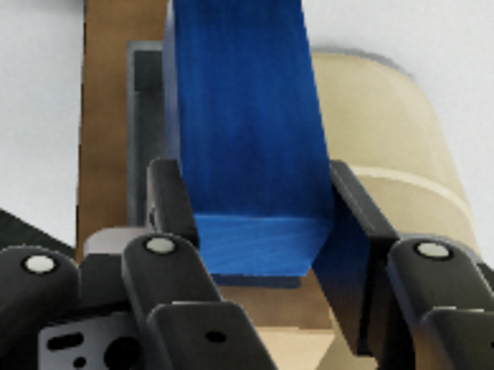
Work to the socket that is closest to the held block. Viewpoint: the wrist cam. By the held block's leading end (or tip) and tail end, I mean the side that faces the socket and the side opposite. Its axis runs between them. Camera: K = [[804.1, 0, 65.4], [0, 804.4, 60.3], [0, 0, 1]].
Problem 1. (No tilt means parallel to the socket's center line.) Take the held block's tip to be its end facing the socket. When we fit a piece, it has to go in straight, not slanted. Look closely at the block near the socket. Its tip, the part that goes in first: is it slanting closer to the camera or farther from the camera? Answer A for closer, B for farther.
B

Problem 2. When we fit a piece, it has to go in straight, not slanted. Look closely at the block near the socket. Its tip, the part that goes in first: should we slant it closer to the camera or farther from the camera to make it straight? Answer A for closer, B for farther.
A

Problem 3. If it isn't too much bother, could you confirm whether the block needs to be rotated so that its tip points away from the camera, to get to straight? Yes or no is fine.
No

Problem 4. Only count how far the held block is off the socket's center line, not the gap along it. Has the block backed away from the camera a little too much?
No

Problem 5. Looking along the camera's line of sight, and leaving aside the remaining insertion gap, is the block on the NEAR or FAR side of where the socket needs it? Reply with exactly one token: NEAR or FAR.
NEAR

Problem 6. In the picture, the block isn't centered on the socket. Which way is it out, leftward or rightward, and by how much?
Rightward, 6 mm

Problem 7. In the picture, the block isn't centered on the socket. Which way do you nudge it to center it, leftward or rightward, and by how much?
Leftward, 6 mm
